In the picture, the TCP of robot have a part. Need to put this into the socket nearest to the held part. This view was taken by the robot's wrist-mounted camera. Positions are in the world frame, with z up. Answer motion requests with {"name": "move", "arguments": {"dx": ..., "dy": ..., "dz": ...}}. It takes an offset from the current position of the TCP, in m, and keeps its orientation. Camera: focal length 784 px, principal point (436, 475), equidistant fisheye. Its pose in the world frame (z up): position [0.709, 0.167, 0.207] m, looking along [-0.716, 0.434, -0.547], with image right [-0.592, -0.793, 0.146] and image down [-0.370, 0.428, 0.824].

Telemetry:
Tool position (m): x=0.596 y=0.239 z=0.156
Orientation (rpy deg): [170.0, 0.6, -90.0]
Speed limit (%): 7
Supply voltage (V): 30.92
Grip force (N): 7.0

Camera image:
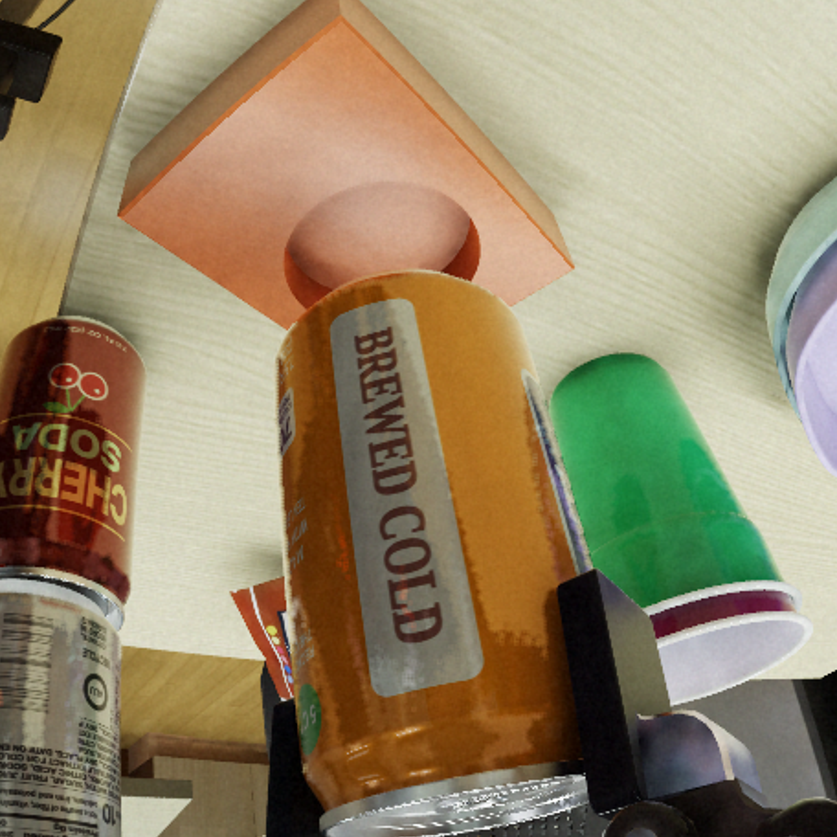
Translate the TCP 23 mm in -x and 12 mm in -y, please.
{"name": "move", "arguments": {"dx": -0.023, "dy": -0.012, "dz": 0.000}}

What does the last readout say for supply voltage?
30.92 V
